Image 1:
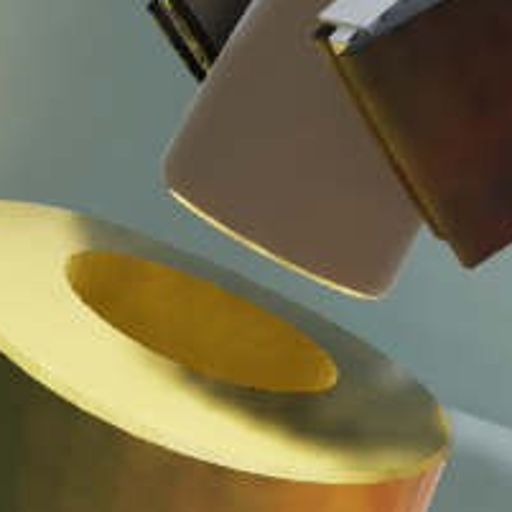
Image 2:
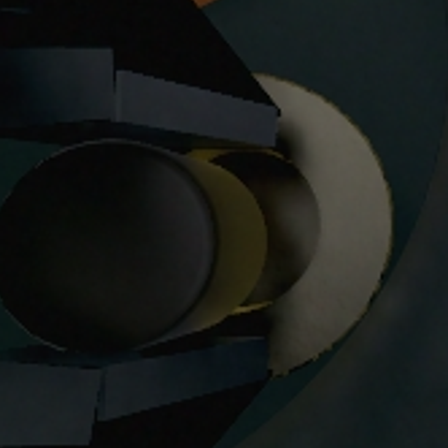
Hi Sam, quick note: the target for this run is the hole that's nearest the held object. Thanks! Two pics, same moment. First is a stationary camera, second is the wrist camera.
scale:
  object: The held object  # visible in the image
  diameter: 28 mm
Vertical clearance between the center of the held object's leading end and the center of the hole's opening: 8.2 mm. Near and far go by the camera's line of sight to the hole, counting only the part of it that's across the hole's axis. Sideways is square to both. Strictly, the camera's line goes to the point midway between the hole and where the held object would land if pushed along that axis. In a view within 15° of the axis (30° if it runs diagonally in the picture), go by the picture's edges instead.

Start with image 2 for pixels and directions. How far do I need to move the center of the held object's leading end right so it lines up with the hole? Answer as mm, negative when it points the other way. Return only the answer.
7
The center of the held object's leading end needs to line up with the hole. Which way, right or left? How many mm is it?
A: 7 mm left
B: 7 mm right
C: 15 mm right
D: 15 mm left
B
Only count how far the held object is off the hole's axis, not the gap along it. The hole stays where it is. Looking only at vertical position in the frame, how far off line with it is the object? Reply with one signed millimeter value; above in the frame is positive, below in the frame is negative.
-3 mm
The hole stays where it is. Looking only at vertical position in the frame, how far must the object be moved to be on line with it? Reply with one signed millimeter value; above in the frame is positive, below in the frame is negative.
+3 mm
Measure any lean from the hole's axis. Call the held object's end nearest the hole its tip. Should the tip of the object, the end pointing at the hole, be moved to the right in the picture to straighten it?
No
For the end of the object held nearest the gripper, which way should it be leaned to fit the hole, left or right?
right
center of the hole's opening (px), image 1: [202, 316]
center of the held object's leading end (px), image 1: [268, 242]
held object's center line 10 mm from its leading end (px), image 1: [311, 157]
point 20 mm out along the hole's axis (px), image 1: [280, 119]
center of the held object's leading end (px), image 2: [176, 245]
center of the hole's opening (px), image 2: [230, 227]
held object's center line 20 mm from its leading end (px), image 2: [137, 246]
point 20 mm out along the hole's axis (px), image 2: [212, 226]
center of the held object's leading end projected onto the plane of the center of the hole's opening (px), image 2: [185, 245]
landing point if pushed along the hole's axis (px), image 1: [241, 314]
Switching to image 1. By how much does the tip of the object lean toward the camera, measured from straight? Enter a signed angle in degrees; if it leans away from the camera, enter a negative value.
2.7°
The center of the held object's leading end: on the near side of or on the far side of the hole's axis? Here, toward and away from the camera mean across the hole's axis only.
far side
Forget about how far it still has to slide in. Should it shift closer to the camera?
Yes
